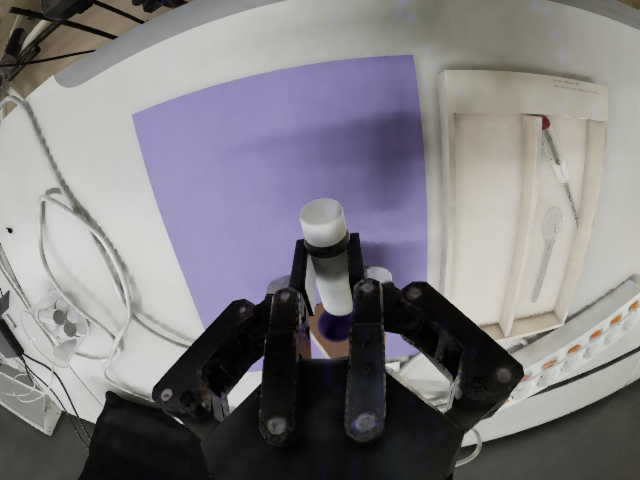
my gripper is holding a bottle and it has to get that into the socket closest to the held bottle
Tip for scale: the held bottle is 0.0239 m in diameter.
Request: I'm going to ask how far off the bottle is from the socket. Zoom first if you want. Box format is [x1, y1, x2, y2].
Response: [240, 170, 440, 370]
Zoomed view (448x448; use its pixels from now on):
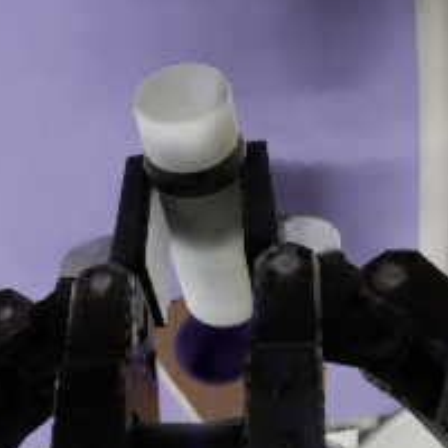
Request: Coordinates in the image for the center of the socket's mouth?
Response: [219, 343]
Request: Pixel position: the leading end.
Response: [226, 296]
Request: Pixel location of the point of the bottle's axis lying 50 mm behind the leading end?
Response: [201, 181]
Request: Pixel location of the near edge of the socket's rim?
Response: [229, 380]
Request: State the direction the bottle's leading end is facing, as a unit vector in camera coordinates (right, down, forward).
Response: [0.18, 0.70, 0.69]
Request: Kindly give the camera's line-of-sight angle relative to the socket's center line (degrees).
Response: 24 deg
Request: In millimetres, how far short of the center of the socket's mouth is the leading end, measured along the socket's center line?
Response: 31 mm
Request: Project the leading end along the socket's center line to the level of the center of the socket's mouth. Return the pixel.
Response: [236, 337]
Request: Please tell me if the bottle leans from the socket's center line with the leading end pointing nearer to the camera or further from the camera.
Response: nearer
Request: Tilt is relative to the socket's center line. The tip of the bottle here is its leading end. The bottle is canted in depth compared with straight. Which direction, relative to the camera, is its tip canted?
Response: Toward the camera
